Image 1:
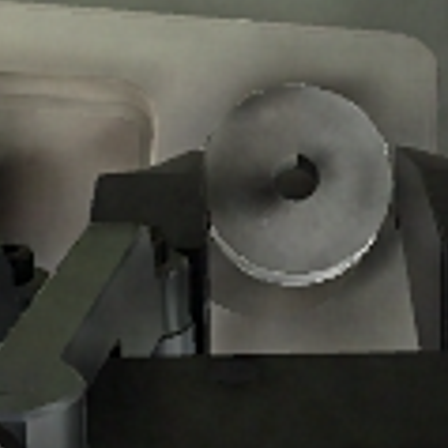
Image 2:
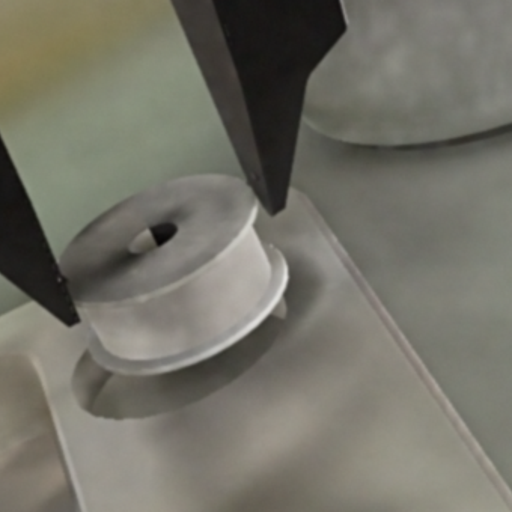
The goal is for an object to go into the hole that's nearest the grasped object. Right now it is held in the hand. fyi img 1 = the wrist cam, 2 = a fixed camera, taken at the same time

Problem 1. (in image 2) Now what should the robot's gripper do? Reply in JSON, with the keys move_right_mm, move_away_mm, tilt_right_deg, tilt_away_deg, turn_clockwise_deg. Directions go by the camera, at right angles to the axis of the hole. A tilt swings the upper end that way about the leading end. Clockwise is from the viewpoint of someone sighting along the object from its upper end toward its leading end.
{"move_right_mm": -3.1, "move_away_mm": -3.6, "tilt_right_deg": 0, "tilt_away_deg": 0, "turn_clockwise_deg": 0}
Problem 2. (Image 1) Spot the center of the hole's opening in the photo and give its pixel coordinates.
(268, 218)
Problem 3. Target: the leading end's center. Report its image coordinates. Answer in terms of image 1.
(292, 192)
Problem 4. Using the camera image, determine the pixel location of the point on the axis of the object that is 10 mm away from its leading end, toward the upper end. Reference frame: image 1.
(295, 178)
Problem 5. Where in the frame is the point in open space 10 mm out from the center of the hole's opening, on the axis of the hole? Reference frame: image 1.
(270, 205)
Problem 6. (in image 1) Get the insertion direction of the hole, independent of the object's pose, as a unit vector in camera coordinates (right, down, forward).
[-0.01, 0.30, 0.95]
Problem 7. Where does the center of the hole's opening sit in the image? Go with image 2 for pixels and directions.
(176, 345)
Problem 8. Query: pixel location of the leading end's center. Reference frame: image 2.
(188, 309)
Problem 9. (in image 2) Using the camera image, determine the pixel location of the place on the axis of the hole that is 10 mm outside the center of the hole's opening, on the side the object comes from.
(143, 277)
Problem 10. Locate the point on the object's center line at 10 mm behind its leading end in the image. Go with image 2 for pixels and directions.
(155, 241)
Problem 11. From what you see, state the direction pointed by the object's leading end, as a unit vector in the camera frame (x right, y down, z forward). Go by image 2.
[0.40, 0.78, 0.49]
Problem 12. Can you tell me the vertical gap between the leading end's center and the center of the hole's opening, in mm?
1.8 mm
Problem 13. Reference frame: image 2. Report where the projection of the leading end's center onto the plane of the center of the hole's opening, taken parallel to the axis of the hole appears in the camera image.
(194, 320)
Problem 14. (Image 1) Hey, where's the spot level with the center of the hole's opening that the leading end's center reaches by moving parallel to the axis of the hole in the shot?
(292, 194)
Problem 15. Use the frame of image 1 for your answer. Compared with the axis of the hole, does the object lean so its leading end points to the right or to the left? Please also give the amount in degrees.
right, 1°
